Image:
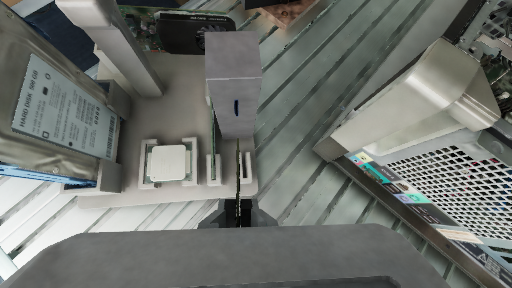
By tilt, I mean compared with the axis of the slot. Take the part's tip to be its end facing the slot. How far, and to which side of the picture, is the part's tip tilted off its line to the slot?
4.0° to the right
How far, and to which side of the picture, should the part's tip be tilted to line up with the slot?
4.0° to the left
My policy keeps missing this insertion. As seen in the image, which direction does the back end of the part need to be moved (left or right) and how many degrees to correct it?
Right, 4.0 degrees
